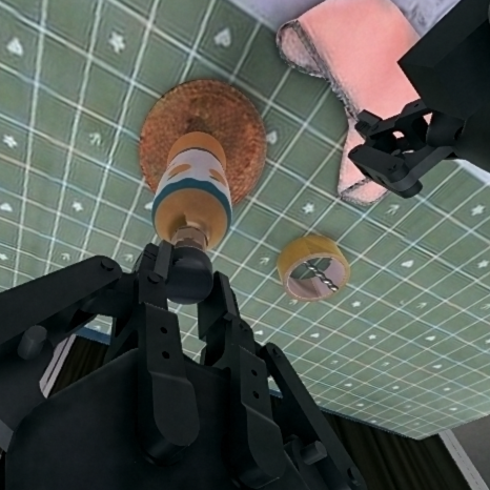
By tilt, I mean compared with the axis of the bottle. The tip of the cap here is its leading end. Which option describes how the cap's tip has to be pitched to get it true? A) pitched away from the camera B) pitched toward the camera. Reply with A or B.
B
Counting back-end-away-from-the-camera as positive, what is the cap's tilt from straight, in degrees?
-4 degrees
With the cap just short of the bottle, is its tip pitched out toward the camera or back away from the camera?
Back away from the camera
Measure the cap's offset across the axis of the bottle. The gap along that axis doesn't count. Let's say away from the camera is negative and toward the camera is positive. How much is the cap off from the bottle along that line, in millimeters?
+4.8 mm
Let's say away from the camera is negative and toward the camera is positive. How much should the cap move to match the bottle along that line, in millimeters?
-4.8 mm
